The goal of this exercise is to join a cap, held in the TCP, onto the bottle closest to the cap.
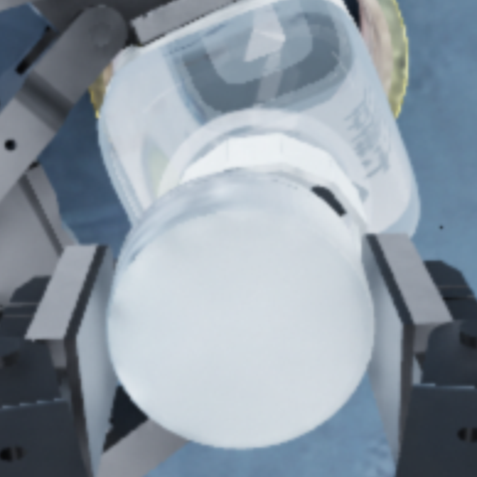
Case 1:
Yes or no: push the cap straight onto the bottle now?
No. Tilt the cap's tail end 4° away from the viewer, pivoting on its leading end. Move the cap 4.7 mm to the right and 3.4 mm toward the viewer. Then push it straight on.
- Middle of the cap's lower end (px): (239, 289)
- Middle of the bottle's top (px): (266, 261)
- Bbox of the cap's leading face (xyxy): [116, 170, 363, 397]
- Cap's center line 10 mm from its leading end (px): (239, 314)
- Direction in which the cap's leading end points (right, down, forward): [-0.04, -0.33, 0.94]
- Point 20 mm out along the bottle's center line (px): (270, 320)
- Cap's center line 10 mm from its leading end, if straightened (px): (239, 319)
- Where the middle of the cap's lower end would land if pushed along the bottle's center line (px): (239, 280)
